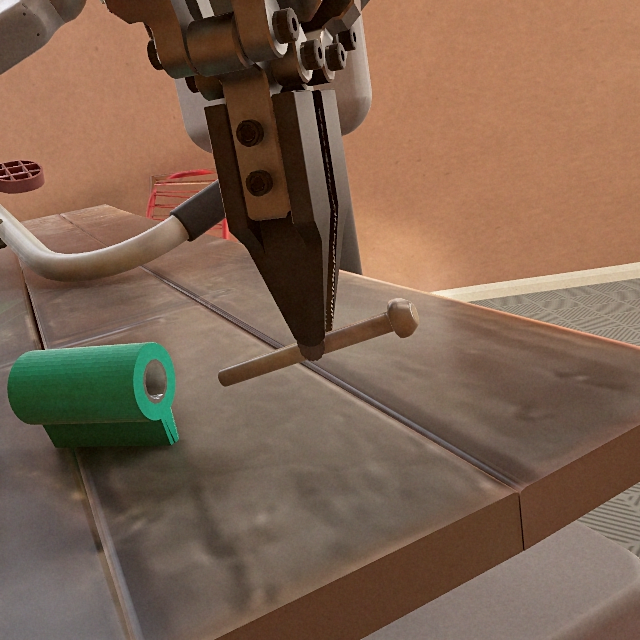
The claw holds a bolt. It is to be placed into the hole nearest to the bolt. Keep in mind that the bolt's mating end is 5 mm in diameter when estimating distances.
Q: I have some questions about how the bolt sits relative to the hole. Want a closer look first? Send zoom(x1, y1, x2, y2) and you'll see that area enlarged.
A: zoom(70, 270, 320, 520)
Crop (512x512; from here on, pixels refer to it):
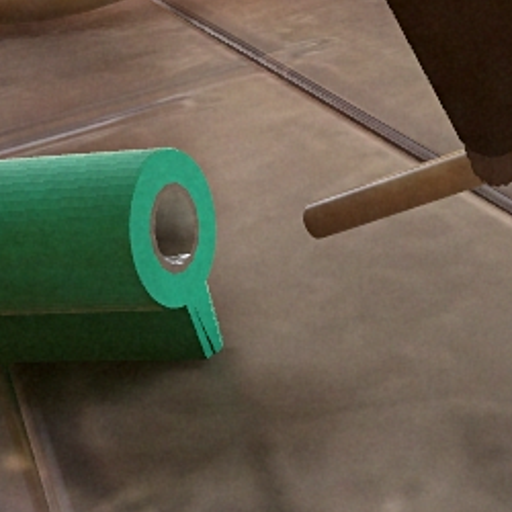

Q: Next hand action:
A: Swing the bolt's tail end 13° toward the bottom of the picture and 7° further from the camera, pivoting on its leading end. Then push it straight in.

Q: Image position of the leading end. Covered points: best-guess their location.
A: (312, 221)

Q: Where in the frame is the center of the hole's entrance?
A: (175, 228)

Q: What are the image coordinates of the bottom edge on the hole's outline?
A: (176, 265)

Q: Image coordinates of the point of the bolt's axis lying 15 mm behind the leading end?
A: (411, 188)

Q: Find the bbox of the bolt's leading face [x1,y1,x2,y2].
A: [301, 203, 324, 239]

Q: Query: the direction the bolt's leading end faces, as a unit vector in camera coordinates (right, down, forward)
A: [-0.87, 0.31, 0.38]

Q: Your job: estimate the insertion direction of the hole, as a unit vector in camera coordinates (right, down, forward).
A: [-0.95, 0.07, 0.30]

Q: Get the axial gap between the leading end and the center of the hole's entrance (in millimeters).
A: 20.2

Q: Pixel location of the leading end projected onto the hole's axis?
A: (313, 220)

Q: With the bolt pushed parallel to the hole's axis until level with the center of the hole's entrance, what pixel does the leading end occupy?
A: (174, 228)
